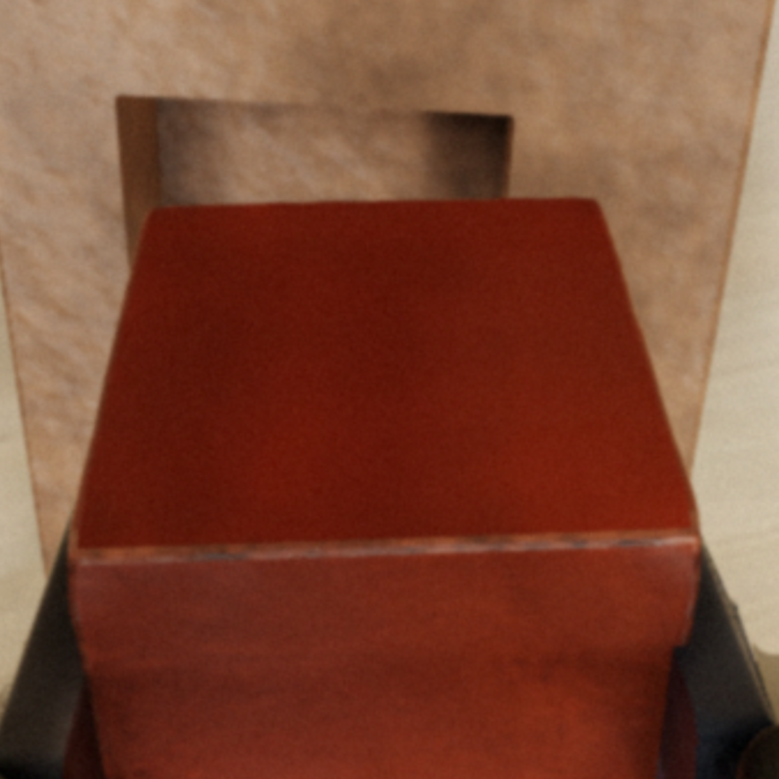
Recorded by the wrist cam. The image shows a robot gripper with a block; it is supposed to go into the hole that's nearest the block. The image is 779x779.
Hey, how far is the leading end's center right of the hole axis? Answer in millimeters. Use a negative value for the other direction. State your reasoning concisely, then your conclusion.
Leading end at [376, 373], hole at [314, 269]
Gap along the axis ≈ 24.6 mm
Pushed straight in, it lands at [391, 258]
Its miss has a component of 74.2 px right
Scale that way ≈ 7.31 px/mm
Offset = 74.2 / 7.31 = 10.2 mm
Answer: 10.2
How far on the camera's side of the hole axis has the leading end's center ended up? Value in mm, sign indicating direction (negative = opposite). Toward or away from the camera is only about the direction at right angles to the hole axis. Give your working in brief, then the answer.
Leading end at [376, 373], hole at [314, 269]
Gap along the axis ≈ 24.6 mm
Pushed straight in, it lands at [391, 258]
Its miss has a component of 23.5 px closer to the camera
Scale that way ≈ 6.04 px/mm
Offset = 23.5 / 6.04 = 3.9 mm
Answer: 3.9
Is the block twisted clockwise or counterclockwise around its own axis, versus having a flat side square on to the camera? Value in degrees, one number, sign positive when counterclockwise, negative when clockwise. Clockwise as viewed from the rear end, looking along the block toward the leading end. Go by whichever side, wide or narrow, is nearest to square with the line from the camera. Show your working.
Across its leading end, its midline runs from [163, 379] to [585, 368]
Square to the camera, that would run from [163, 379] to [585, 367]
So it's rolled about 0°
Answer: 0
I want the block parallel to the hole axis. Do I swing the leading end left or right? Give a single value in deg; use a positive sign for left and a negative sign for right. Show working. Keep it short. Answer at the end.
Leading end at [376, 373]
50 mm back along its center line: [383, 746]
If it were straight, that would be at [328, 741]
The difference has a component of 55.5 px right
At about 11.54 px/mm, that's 55.5 / 11.54 = 4.8 mm
Its rear end leans asin(4.8 / 50) = 6° that way, so its leading end points left
Answer: -6
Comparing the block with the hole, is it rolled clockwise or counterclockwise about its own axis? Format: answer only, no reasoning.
Counterclockwise
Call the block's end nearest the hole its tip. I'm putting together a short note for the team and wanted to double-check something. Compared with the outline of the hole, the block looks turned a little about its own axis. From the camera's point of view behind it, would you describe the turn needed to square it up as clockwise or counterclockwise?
Clockwise
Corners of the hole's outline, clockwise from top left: [111, 93], [514, 115], [491, 423], [140, 403]
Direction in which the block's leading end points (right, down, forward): [-0.06, -0.50, 0.87]
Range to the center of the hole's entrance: 18.1 cm
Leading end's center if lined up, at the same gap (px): [288, 384]
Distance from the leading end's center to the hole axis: 10.9 mm
